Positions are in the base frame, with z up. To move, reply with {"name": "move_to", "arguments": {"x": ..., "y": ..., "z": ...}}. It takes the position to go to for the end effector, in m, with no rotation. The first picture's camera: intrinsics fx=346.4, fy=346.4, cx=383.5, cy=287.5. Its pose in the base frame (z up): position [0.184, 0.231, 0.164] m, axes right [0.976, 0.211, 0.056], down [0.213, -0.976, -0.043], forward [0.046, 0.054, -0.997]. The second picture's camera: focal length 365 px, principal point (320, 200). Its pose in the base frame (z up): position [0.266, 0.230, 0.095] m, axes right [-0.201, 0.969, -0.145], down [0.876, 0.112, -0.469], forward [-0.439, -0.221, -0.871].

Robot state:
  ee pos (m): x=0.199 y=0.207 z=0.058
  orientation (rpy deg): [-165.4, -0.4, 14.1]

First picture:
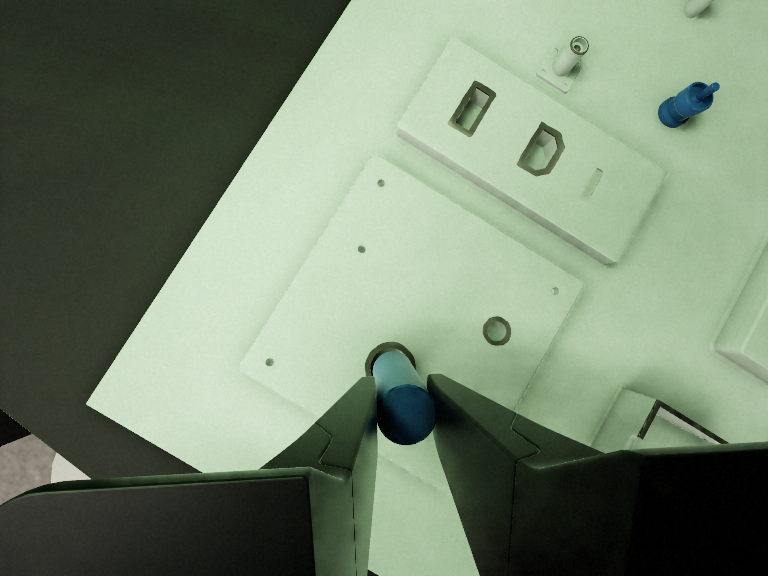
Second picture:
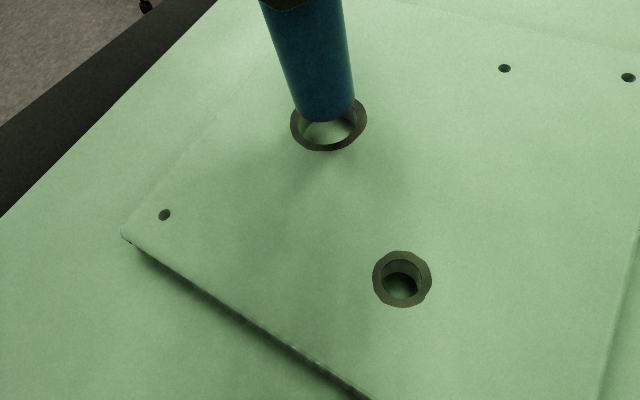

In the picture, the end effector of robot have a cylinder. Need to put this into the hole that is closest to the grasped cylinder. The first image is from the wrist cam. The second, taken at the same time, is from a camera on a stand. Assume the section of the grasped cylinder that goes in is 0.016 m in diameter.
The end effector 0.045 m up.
{"name": "move_to", "arguments": {"x": 0.199, "y": 0.207, "z": 0.103}}
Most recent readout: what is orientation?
[-165.4, -0.4, 14.1]
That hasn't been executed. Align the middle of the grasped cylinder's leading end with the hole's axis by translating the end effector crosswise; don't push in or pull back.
{"name": "move_to", "arguments": {"x": 0.199, "y": 0.206, "z": 0.058}}
